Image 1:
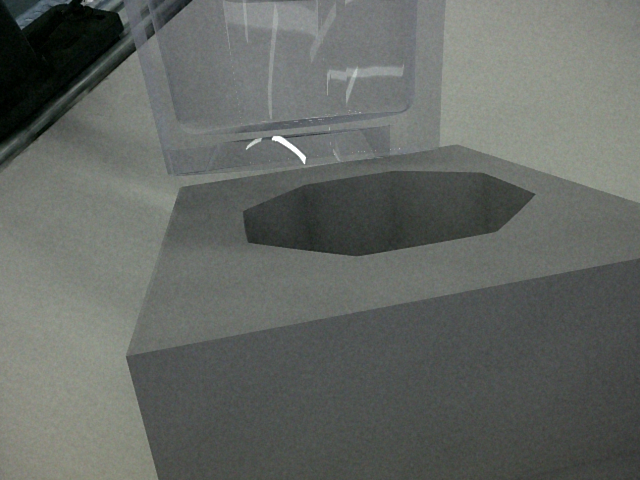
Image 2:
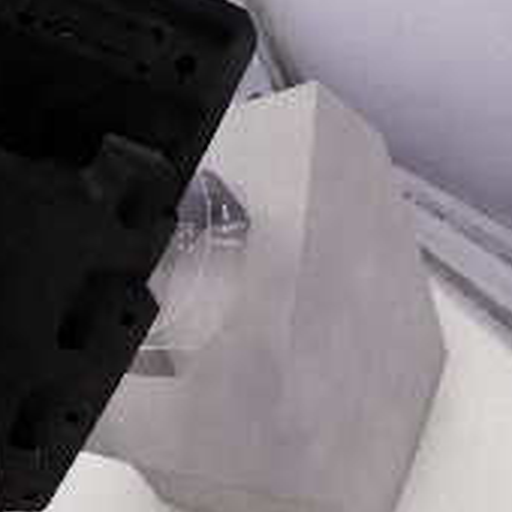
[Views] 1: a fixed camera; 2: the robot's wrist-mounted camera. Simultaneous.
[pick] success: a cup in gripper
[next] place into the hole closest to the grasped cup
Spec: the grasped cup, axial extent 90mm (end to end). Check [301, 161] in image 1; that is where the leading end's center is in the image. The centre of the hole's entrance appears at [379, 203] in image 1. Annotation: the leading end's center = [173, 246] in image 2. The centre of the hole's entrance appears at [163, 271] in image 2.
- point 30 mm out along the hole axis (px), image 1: [369, 84]
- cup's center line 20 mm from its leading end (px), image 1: [293, 77]
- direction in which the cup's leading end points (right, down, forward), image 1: [0.10, 0.98, 0.17]
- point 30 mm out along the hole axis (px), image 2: [93, 242]
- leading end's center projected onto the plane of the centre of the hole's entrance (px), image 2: [205, 260]
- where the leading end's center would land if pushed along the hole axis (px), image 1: [309, 217]
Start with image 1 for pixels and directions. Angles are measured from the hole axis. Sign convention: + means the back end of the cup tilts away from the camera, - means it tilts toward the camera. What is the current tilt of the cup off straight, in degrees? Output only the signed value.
+9
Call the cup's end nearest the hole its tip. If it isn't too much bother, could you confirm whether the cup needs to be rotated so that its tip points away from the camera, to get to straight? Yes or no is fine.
Yes
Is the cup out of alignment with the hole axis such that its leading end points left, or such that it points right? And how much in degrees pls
1° left
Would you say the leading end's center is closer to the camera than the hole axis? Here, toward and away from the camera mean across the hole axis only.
yes
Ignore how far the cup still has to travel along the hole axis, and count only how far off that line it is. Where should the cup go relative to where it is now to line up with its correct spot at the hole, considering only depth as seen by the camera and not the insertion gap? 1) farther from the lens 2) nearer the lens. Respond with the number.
1
